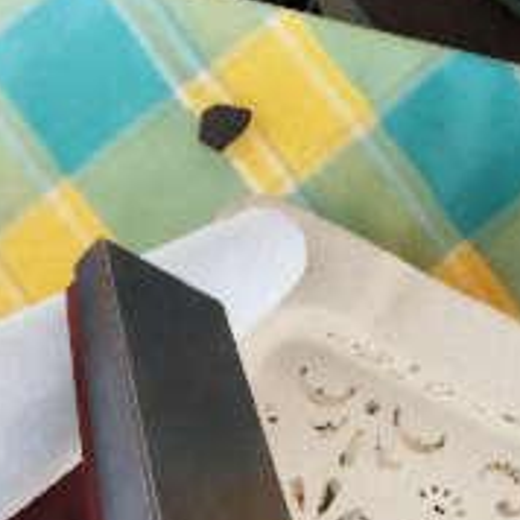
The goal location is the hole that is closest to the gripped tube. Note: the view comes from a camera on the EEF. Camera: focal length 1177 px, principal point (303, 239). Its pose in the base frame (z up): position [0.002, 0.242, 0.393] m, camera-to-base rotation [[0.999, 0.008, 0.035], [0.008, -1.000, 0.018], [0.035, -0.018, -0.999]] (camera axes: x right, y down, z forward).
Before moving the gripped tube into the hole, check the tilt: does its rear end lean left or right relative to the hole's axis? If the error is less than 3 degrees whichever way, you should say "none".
left

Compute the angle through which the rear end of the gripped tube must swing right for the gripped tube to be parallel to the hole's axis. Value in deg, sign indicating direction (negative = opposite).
18

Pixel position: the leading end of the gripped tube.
(264, 253)

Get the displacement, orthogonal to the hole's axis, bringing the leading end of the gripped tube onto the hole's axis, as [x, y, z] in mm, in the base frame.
[-0.6, 0.2, 0.0]

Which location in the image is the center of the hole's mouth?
(261, 252)

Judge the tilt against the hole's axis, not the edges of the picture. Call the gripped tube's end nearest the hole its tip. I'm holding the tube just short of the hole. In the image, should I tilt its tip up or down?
Down

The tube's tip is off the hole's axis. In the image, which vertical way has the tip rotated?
Up

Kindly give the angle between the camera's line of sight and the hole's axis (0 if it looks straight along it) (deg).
0

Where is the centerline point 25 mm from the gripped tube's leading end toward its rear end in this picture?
(213, 284)

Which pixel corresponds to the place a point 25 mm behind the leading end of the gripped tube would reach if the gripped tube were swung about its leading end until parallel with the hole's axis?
(264, 252)

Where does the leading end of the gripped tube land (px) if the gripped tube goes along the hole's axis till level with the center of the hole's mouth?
(264, 253)

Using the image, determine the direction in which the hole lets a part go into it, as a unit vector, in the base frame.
[0.00, 0.00, -1.00]

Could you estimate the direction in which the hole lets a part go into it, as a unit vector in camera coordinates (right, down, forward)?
[-0.04, 0.02, 1.00]

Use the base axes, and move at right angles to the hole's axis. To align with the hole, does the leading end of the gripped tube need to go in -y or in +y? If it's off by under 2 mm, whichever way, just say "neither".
neither

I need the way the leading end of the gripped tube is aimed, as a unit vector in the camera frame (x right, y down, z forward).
[0.28, -0.18, 0.94]

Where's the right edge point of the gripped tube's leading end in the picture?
(306, 256)

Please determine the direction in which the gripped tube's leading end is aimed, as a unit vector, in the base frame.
[0.31, 0.20, -0.93]

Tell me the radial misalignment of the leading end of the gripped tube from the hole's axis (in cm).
0.1
